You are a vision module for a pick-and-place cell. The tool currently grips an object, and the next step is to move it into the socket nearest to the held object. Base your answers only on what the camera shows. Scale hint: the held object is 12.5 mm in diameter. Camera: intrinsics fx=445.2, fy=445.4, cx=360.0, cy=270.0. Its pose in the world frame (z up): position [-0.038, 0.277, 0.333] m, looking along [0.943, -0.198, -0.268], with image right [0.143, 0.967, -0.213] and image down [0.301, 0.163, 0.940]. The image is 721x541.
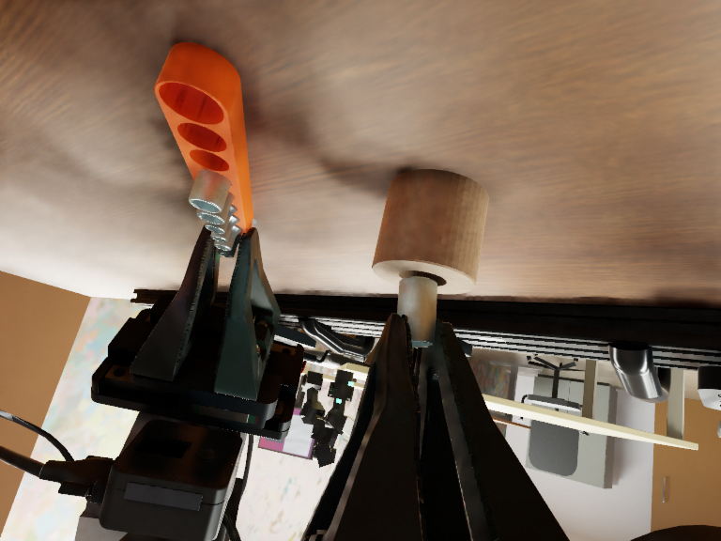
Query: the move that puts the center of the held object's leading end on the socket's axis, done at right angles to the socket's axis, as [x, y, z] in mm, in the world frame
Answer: [2.2, 1.0, 0.0]
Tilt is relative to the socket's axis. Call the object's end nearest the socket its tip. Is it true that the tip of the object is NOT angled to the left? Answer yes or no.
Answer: no
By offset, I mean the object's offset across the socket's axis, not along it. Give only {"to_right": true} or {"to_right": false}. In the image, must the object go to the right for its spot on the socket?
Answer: {"to_right": true}
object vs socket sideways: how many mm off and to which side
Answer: 1.1 mm, left
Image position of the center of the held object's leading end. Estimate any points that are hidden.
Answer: [418, 282]
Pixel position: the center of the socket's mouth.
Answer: [422, 278]
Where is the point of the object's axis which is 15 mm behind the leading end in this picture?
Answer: [415, 327]
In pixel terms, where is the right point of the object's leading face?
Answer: [437, 283]
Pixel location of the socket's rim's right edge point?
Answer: [446, 283]
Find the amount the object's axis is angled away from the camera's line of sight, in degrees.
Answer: 72
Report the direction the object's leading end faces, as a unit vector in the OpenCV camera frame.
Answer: [0.10, -0.94, 0.32]
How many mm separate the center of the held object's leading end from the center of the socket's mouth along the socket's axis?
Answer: 2.0 mm
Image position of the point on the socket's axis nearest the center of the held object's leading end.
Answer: [421, 284]
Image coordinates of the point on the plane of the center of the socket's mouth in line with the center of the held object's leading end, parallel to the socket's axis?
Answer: [419, 276]
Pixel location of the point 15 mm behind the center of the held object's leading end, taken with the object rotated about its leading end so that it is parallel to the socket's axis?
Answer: [410, 326]
